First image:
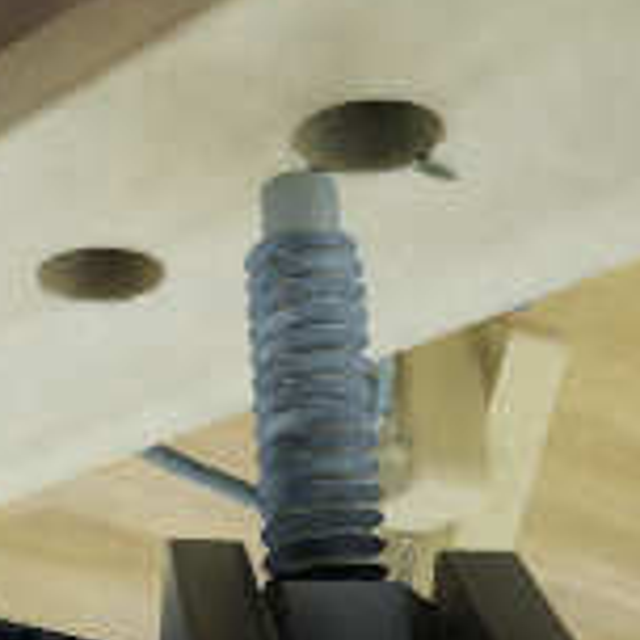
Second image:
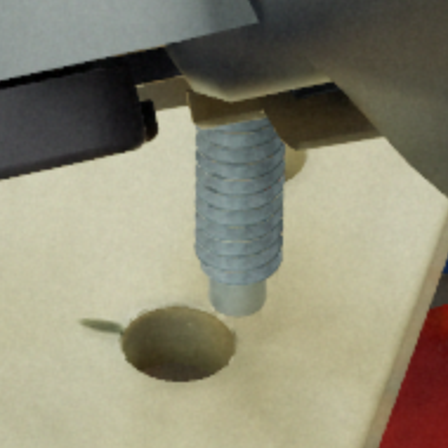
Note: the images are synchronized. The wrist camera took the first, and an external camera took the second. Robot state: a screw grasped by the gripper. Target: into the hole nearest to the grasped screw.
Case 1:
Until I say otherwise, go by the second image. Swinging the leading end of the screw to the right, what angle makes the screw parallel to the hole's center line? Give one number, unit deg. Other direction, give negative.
-1

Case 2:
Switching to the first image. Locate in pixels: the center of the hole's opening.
(368, 138)

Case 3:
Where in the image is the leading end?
(298, 185)

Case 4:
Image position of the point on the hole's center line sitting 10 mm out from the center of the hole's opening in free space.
(374, 231)

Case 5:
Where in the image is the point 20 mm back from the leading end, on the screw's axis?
(312, 382)

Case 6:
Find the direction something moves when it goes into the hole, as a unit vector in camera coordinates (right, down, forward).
[0.01, -0.92, 0.38]

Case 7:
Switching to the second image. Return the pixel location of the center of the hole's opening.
(178, 342)

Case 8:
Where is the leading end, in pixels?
(237, 300)

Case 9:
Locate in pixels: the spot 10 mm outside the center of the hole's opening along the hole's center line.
(180, 282)

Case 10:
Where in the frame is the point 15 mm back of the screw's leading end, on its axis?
(239, 208)

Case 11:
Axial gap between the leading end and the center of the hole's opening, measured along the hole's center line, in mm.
6.1 mm

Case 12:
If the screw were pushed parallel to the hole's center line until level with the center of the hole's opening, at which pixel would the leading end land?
(235, 336)

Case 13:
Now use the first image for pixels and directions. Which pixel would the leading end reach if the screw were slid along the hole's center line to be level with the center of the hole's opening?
(295, 129)
